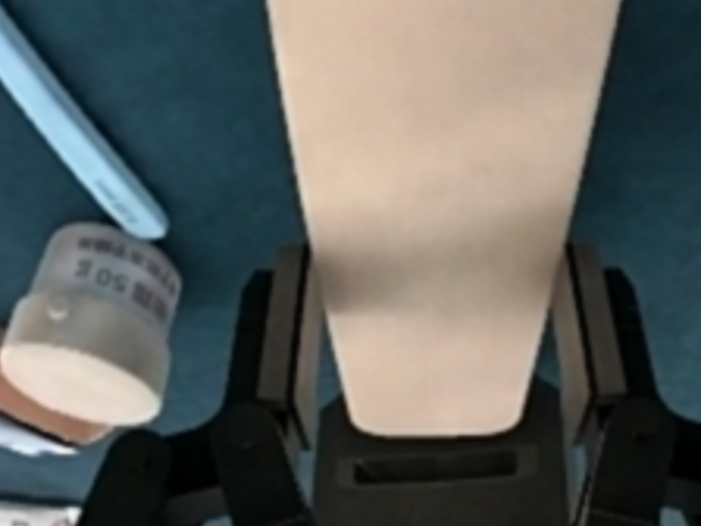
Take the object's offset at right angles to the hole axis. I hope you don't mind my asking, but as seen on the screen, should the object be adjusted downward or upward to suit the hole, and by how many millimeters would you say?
Downward, 11 mm
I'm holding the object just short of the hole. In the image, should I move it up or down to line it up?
down
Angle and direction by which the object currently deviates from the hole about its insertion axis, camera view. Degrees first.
2.3° counterclockwise
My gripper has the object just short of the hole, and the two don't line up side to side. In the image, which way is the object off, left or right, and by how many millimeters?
Right, 2 mm
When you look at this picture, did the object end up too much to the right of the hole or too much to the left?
right
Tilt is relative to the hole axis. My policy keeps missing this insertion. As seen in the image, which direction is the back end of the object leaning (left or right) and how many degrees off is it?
Right, 15.3 degrees
